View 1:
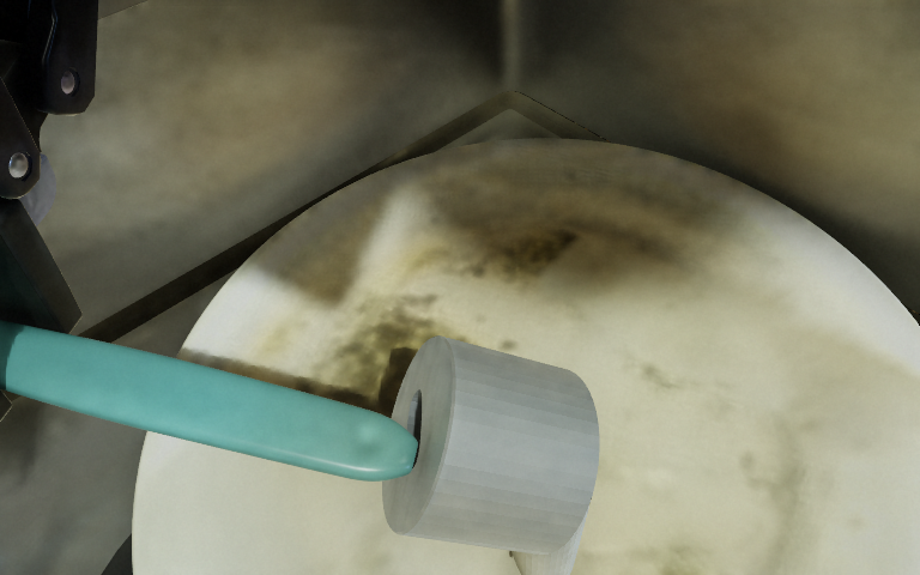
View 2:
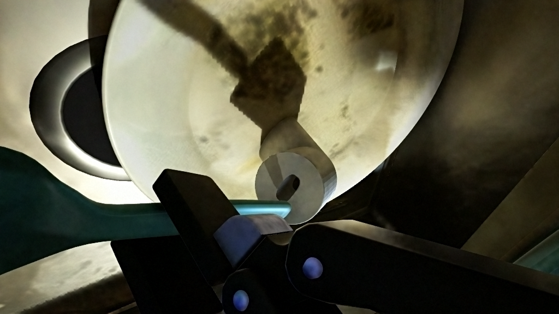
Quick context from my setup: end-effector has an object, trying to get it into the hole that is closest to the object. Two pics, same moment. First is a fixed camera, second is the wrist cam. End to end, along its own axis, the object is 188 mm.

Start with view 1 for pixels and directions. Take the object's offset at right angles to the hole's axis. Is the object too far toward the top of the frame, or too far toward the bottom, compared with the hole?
Too far toward the bottom
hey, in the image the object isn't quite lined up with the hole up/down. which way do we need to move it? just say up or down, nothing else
up
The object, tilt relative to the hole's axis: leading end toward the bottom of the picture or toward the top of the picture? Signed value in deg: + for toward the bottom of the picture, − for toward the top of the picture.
2.9
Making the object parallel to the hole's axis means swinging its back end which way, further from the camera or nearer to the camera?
Nearer
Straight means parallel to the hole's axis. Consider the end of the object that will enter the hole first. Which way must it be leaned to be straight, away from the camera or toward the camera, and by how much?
Away from the camera, 15.0°
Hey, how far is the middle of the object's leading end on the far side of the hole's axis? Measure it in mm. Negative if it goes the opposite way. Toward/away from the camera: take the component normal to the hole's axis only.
-12
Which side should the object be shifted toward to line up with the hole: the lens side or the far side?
the far side
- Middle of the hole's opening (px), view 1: [413, 429]
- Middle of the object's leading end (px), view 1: [414, 457]
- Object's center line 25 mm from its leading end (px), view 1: [300, 428]
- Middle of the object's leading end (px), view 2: [286, 211]
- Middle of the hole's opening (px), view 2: [287, 188]
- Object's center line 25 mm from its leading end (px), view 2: [267, 212]
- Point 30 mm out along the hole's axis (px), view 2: [266, 201]
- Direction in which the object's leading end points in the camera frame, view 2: [0.44, 0.14, 0.89]
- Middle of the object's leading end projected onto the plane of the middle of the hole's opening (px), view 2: [288, 210]
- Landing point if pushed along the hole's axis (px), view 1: [425, 459]
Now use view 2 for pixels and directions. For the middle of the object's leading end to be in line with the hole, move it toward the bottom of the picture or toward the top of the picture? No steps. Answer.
Up
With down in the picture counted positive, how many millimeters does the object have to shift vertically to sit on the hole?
-14 mm
